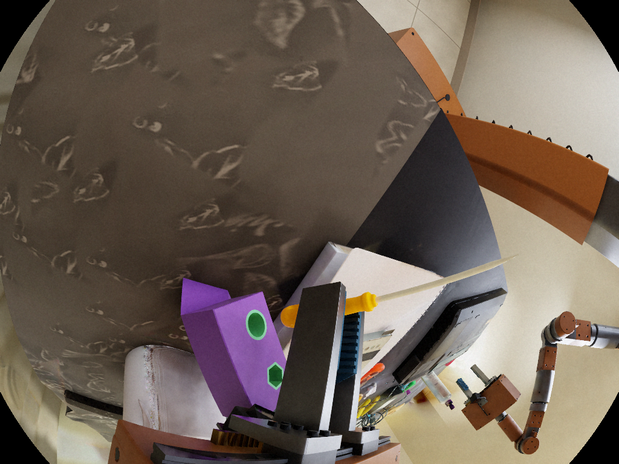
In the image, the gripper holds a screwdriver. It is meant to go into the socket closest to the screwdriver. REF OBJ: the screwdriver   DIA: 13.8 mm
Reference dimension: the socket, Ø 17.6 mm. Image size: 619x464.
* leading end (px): [284, 318]
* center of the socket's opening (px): [256, 324]
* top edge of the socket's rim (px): [254, 312]
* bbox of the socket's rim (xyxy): [247, 312, 264, 337]
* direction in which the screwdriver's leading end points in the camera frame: [-0.83, 0.32, 0.46]
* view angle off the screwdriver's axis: 51°
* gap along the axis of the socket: 27.0 mm
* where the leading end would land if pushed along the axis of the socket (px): [252, 322]
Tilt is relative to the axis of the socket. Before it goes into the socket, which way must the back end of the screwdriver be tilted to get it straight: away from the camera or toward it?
The back end must be tilted 4° away from the camera.
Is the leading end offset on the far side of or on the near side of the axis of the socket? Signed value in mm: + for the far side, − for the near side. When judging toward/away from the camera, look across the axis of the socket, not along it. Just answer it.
-4.1
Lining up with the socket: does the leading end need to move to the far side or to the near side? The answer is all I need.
far side
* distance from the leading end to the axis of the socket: 4.4 mm
